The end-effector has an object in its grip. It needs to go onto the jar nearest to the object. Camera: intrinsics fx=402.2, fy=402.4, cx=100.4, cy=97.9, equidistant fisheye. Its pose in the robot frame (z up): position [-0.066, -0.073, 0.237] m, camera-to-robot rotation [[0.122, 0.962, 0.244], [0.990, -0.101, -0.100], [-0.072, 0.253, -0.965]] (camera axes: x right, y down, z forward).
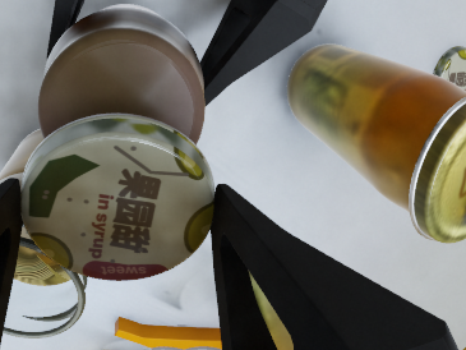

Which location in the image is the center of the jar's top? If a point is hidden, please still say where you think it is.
[120, 117]
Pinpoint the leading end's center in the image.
[117, 198]
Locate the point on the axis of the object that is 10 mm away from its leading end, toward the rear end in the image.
[116, 220]
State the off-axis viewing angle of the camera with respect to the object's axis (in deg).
38
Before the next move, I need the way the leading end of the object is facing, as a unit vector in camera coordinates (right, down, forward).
[0.06, -0.40, 0.91]
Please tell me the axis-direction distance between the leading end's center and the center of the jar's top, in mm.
8.4
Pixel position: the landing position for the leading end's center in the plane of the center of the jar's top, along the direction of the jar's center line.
[118, 186]
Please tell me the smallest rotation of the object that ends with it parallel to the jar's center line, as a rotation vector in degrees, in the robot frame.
[-1, -9, 0]
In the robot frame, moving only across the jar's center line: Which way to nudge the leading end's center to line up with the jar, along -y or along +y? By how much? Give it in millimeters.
3.2 mm +y
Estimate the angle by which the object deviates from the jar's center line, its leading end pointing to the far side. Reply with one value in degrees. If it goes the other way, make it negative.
-9
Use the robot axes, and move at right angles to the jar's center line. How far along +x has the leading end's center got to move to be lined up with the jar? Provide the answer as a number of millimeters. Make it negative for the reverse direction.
-23.0
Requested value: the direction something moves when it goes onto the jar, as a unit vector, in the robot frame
[0.00, 0.00, -1.00]
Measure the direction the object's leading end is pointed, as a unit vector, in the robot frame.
[-0.15, 0.01, -0.99]
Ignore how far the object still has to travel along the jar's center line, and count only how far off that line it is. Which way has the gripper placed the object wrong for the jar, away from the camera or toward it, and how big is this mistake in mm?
Away from the camera, 23.2 mm.
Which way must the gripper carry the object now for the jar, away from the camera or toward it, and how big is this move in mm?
Toward the camera, 23.2 mm.
